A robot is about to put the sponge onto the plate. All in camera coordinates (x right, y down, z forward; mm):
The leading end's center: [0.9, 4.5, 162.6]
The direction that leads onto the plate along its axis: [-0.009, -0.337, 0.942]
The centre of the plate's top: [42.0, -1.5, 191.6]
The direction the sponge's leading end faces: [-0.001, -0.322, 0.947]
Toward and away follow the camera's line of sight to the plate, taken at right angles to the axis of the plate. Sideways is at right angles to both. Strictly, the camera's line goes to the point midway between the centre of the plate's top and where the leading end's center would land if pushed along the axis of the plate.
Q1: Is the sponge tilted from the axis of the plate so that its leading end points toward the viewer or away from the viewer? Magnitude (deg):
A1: Away, 1.0 degrees

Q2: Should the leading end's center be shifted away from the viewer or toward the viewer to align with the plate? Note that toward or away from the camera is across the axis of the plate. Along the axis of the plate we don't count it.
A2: Away

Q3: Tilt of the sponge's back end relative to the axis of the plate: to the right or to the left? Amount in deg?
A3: Left, 0.1 degrees

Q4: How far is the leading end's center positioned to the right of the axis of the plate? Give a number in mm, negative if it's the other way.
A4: -37
